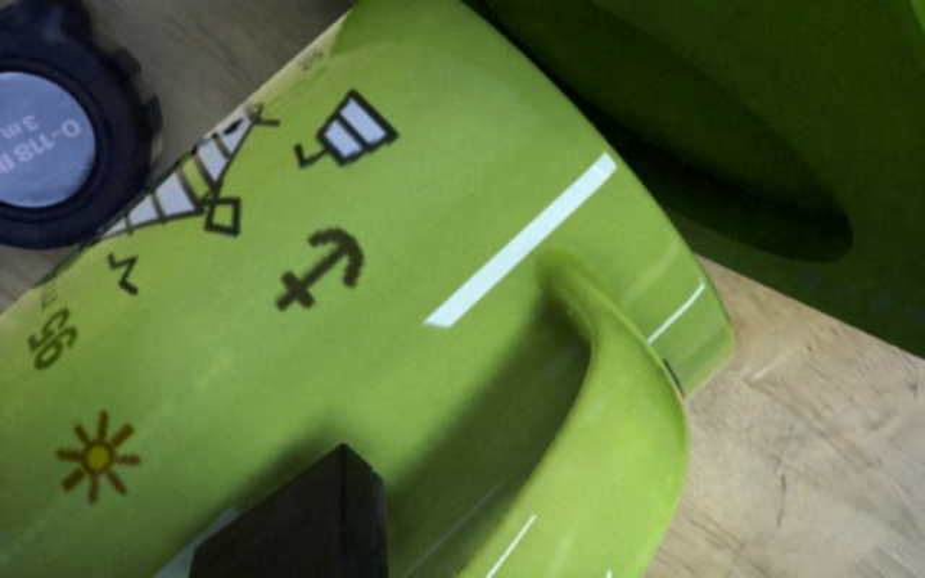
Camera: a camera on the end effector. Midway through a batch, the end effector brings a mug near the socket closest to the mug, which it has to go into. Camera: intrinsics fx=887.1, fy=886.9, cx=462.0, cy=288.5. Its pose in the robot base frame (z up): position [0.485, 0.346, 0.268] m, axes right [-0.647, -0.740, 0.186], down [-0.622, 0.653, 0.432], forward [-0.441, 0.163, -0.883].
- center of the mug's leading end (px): (556, 174)
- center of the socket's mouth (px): (622, 122)
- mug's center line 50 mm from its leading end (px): (334, 372)
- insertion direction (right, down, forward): [0.57, -0.82, 0.00]
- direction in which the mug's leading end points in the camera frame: [0.75, -0.67, 0.02]
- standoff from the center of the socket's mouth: 15 mm
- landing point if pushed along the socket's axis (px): (606, 102)
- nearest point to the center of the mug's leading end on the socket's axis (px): (574, 192)

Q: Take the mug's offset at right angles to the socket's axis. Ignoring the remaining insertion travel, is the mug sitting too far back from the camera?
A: No.

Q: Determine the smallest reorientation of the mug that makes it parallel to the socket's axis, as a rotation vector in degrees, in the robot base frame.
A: [5, -2, 12]

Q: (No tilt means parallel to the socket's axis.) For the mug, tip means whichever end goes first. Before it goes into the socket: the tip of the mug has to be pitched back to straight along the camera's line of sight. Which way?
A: Toward the lens

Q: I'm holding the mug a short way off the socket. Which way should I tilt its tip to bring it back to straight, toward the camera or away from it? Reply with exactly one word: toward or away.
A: toward

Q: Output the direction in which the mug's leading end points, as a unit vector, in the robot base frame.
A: [-0.08, -0.98, -0.17]

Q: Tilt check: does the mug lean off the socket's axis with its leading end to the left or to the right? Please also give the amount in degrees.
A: right, 13°

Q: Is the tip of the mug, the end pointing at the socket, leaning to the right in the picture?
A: Yes

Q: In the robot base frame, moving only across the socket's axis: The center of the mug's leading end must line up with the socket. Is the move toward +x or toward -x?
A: -x
